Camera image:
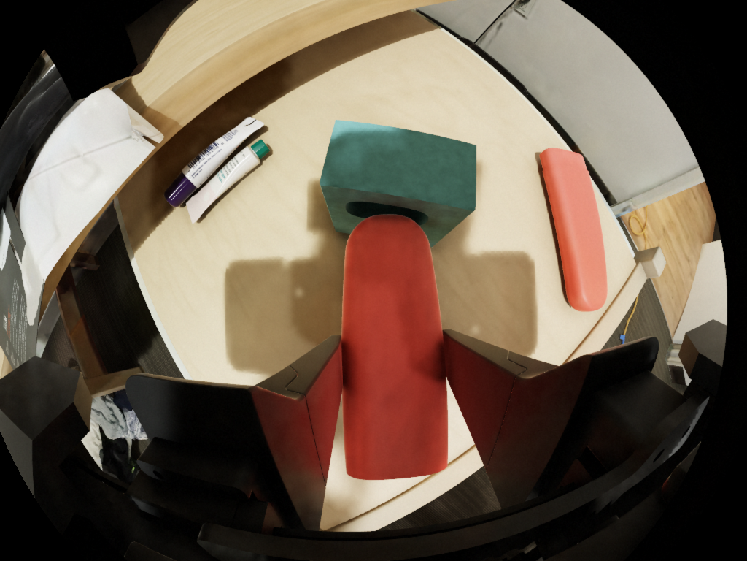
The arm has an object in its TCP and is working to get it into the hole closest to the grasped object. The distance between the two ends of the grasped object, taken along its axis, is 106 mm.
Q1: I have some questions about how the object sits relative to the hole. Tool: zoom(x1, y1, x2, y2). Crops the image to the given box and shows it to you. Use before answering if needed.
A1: zoom(140, 150, 510, 520)
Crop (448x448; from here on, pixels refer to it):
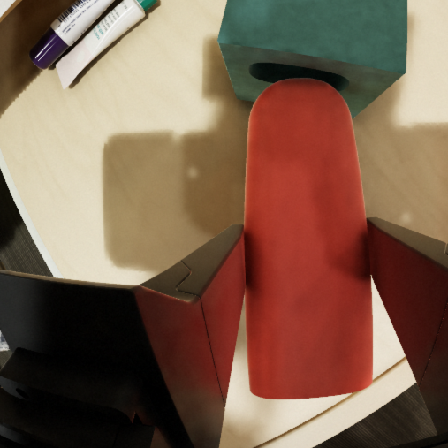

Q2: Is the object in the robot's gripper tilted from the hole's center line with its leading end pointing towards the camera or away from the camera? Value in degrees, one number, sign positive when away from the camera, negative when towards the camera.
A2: 4

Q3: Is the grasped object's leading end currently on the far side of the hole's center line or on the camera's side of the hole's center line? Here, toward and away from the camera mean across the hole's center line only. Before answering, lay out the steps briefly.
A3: Leading end at (297, 82), hole at (298, 77)
Gap along the axis ≈ 2.6 mm
Pushed straight in, it lands at (298, 75)
Its miss has a component of 2.1 px towards the camera
Scale that way ≈ 0.96 px/mm
Offset = 2.1 / 0.96 = 2.2 mm
So: camera's side
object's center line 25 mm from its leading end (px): (301, 153)
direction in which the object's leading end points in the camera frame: [-0.04, -0.98, 0.17]
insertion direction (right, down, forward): [0.15, -0.98, 0.10]
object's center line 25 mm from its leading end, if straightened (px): (287, 153)
